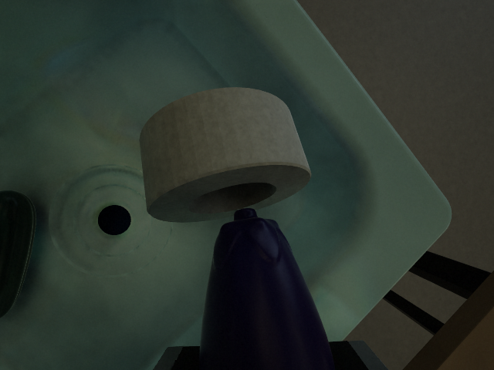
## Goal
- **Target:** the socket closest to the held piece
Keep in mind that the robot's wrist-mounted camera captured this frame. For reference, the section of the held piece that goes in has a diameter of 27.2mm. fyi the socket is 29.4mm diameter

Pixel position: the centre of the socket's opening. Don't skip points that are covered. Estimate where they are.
(233, 200)
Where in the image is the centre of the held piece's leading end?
(244, 208)
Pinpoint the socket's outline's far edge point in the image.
(235, 209)
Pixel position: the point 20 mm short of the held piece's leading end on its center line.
(253, 274)
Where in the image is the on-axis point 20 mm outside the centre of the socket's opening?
(247, 262)
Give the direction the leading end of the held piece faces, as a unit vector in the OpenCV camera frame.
[-0.14, -0.95, 0.27]
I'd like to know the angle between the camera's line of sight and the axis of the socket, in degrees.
75°
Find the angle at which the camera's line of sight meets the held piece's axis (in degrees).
80°
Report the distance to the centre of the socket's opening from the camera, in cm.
7.9 cm
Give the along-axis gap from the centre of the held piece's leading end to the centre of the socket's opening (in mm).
3.8 mm
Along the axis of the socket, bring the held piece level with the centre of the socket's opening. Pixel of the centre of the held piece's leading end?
(241, 197)
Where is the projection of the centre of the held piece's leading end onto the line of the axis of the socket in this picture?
(235, 211)
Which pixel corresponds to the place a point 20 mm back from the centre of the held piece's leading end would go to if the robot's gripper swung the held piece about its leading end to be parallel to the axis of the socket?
(259, 273)
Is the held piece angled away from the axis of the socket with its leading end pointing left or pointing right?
right
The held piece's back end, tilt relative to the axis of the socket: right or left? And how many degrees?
left, 5°
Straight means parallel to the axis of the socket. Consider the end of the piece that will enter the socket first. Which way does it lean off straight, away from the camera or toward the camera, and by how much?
Toward the camera, 2°
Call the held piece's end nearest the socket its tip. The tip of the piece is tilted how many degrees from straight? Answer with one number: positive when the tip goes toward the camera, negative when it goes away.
+2°
